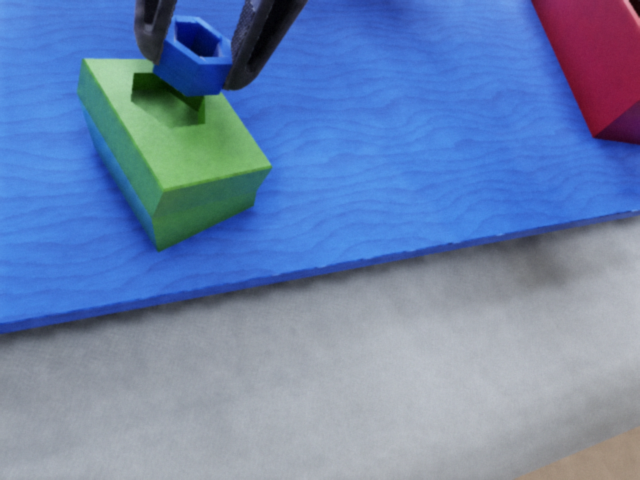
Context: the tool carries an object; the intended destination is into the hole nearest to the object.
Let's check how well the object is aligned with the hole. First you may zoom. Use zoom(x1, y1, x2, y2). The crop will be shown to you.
zoom(90, 10, 250, 170)
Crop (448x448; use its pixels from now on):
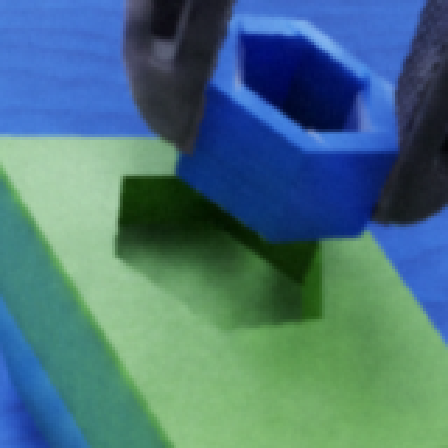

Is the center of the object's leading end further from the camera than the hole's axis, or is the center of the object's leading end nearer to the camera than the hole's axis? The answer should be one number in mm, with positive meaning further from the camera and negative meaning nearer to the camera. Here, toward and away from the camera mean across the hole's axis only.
6.3

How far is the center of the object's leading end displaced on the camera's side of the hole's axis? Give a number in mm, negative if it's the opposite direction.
-6.3

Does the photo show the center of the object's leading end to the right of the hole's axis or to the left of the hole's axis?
Right
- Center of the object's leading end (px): (271, 174)
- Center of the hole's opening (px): (224, 248)
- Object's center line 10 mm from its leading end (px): (299, 98)
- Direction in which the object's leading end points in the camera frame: [-0.50, 0.52, 0.69]
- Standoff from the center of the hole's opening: 7.1 mm
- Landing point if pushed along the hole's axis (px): (253, 222)
